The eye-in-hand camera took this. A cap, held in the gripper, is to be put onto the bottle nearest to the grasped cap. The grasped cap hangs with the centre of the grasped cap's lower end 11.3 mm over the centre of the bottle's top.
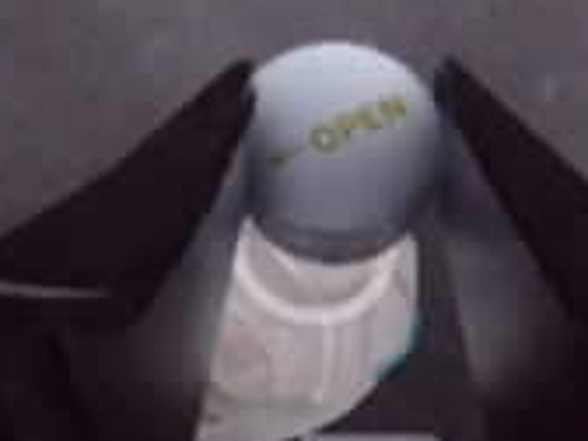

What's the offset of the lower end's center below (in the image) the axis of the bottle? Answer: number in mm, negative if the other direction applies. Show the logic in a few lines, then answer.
Lower end at (333, 173), bottle at (333, 214)
Gap along the axis ≈ 11.3 mm
Pushed straight on, it lands at (315, 199)
Its miss has a component of 13.9 px up in the image
Scale that way ≈ 5.6 px/mm
Offset = 13.9 / 5.6 = 2.5 mm
So: -2.5
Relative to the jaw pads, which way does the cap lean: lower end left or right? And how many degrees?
1 degree left
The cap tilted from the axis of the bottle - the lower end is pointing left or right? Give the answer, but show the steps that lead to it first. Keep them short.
Lower end at (333, 173)
10 mm back along its center line: (335, 146)
If it were straight, that would be at (351, 146)
The difference has a component of 15.8 px left
At about 6.84 px/mm, that's 15.8 / 6.84 = 2.3 mm
Its tail end leans asin(2.3 / 10) = 13° that way, so its lower end points right
So: right
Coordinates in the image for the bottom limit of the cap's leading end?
(332, 266)
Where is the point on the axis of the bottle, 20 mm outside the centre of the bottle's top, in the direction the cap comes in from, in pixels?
(370, 168)
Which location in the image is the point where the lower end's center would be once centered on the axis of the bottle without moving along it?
(353, 190)
